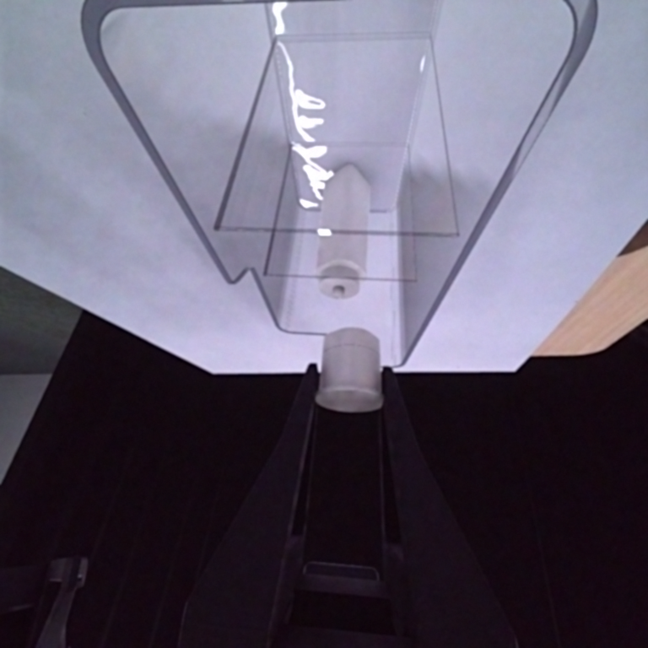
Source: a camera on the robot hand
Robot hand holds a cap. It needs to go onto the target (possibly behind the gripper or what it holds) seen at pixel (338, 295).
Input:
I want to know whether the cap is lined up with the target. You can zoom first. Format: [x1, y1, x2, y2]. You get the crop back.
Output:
[290, 240, 470, 420]
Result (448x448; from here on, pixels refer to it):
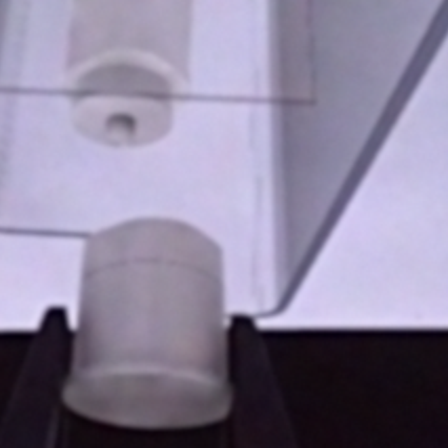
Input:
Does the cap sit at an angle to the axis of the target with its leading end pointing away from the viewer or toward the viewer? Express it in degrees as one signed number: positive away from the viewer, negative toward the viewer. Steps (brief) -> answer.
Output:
If it were straight, the cap would be seen about 68° from end-on
It's seen about 61° from end-on
Its tail end leans 68 - 61 = 7° toward the viewer, so its leading end points away from the viewer
Answer: 7
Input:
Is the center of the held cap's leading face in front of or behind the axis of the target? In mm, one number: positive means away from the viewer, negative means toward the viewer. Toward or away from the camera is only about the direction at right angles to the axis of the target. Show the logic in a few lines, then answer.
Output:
Leading end at (152, 253), target at (120, 139)
Gap along the axis ≈ 21.6 mm
Pushed straight on, it lands at (157, 145)
Its miss has a component of 4.3 px away from the viewer
Scale that way ≈ 2.78 px/mm
Offset = 4.3 / 2.78 = 1.5 mm
Answer: 1.5
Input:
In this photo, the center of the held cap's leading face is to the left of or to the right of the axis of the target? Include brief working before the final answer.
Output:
Leading end at (152, 253), target at (120, 139)
Gap along the axis ≈ 21.6 mm
Pushed straight on, it lands at (157, 145)
Its miss has a component of 37.7 px to the right
Scale that way ≈ 5.48 px/mm
Offset = 37.7 / 5.48 = 6.9 mm
Answer: right
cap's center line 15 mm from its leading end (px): (150, 335)
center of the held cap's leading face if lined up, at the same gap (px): (112, 247)
